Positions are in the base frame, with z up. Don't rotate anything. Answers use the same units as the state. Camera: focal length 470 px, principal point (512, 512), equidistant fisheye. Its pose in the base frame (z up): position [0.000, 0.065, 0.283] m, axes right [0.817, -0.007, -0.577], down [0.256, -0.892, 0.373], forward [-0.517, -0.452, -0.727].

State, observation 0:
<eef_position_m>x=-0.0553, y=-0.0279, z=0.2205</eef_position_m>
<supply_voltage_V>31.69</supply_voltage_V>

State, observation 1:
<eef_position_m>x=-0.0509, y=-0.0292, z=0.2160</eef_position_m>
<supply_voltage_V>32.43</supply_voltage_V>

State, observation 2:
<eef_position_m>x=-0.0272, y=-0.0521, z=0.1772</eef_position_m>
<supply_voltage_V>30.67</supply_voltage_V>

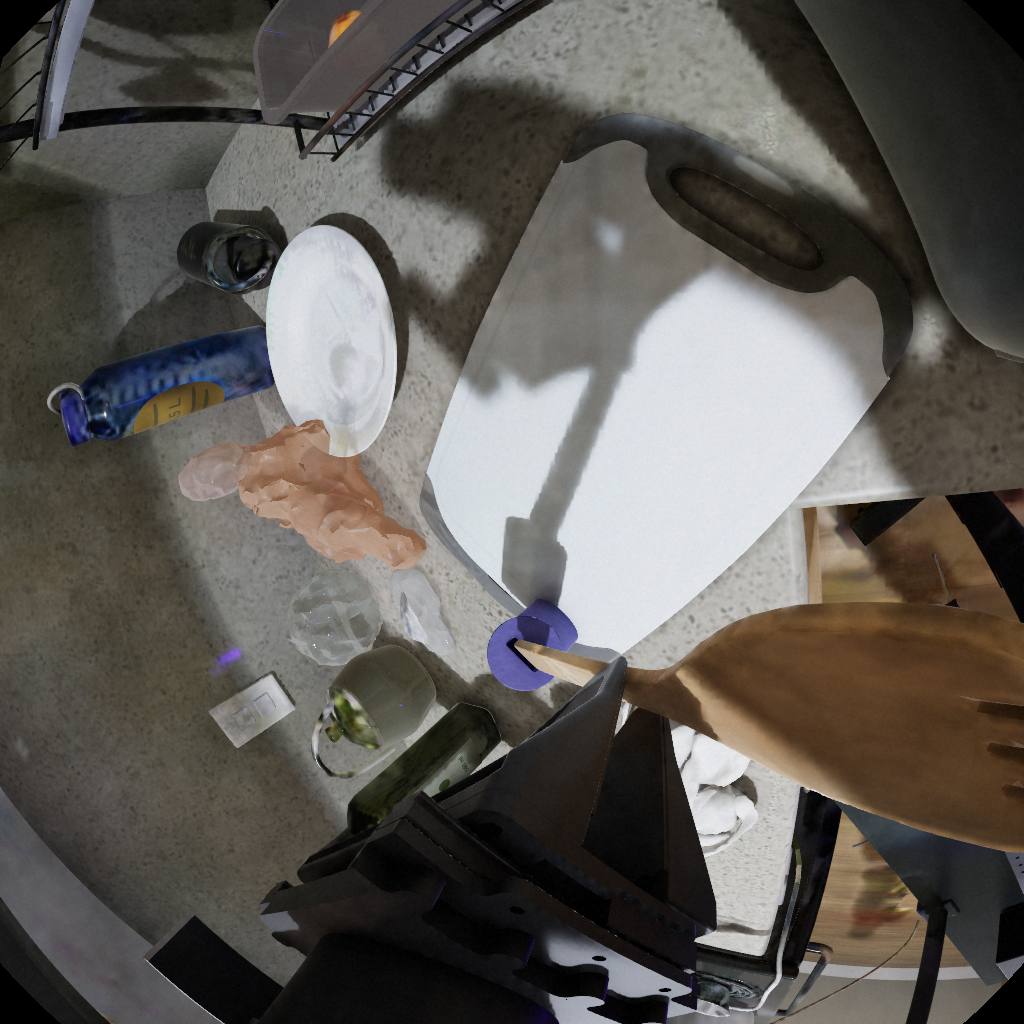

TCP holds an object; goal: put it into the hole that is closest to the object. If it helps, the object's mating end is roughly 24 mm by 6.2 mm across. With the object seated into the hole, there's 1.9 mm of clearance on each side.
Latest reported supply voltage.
30.67 V
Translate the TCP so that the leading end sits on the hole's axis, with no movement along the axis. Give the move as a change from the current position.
x=-0.0018, y=0.0005, z=0.0007
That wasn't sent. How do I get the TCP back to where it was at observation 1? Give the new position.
x=-0.0509, y=-0.0292, z=0.2160
